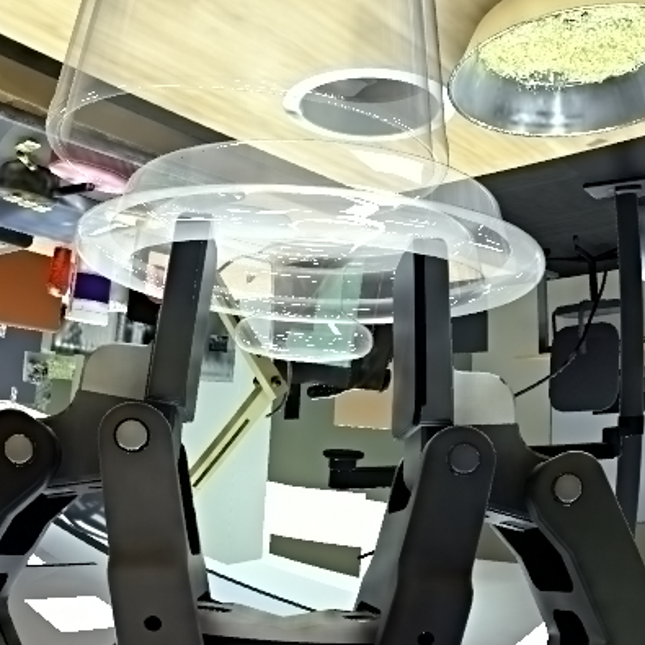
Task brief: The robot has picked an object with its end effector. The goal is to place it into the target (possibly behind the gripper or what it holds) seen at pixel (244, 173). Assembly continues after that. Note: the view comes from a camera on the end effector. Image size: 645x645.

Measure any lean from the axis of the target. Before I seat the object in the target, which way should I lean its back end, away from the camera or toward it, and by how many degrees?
Away from the camera, by 3.4 degrees.
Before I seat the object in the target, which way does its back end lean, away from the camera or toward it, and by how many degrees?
Toward the camera, by 3.4 degrees.
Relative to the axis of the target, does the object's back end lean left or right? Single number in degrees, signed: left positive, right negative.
0.8
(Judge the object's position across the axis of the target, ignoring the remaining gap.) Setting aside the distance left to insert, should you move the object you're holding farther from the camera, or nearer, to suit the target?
Farther
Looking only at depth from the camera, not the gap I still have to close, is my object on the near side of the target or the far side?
It's on the near side.
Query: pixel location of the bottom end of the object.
[311, 213]
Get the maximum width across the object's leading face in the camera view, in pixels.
370 px
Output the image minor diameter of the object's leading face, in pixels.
124 px
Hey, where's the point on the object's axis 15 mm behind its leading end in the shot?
[307, 285]
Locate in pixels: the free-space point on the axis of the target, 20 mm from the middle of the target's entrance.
[236, 264]
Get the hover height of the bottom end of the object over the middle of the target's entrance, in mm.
9.0 mm
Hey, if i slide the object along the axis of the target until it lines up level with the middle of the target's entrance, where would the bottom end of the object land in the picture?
[313, 171]
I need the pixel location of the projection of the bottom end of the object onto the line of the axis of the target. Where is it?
[240, 213]
